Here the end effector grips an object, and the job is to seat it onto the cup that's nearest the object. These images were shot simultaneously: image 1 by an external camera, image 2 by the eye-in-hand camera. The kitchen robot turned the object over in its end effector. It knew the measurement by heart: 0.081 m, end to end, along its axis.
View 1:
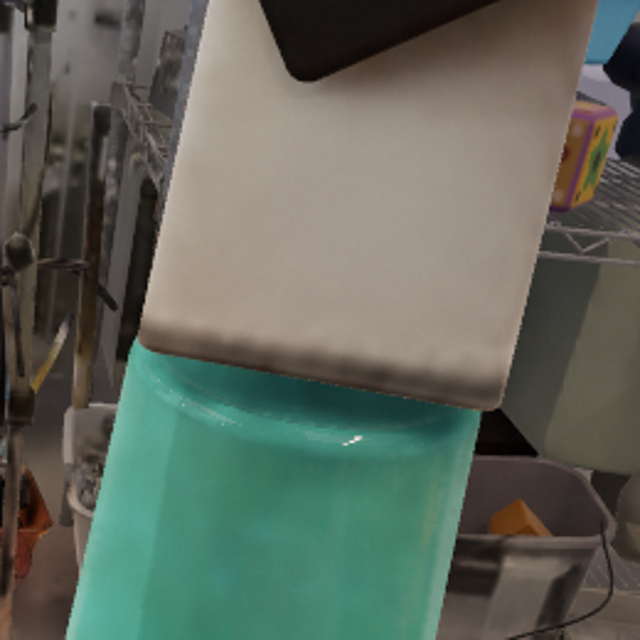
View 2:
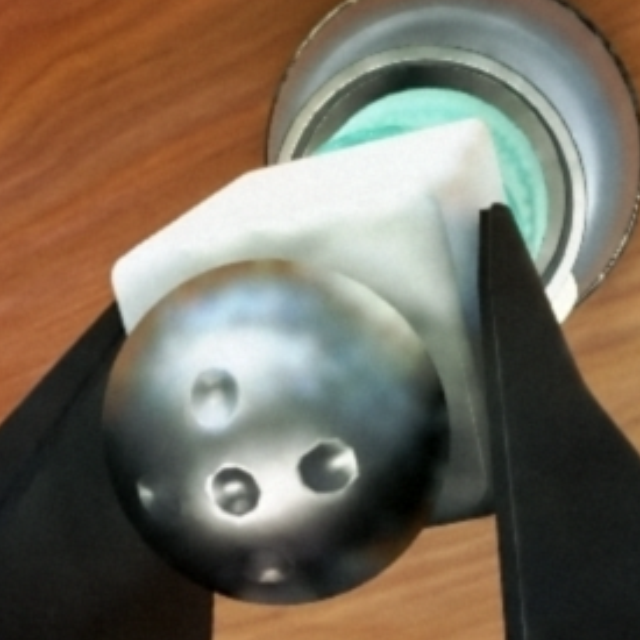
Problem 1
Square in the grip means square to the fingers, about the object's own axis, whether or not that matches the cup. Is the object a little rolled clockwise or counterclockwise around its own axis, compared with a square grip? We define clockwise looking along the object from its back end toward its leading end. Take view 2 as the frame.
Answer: Counterclockwise

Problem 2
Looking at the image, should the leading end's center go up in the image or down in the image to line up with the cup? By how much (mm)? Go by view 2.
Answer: 0 mm

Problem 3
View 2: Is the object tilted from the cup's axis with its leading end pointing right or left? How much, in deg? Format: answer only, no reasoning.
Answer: 1° right

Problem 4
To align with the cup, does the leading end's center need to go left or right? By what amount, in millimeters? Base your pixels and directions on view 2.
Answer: 0 mm

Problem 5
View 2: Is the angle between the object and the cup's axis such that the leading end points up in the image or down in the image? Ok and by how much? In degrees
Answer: 1° up
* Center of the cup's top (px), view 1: (305, 361)
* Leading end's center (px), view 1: (316, 320)
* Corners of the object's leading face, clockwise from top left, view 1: (174, 246), (465, 295), (501, 418), (133, 352)
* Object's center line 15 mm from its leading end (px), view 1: (347, 184)
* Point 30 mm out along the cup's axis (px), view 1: (365, 80)
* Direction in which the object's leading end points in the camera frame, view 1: [-0.11, 0.87, 0.48]
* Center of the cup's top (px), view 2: (392, 260)
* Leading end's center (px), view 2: (391, 267)
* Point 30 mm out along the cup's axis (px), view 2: (363, 302)
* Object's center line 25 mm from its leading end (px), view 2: (363, 306)
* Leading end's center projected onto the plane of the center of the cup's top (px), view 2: (395, 261)
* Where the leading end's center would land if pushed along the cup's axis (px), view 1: (307, 361)
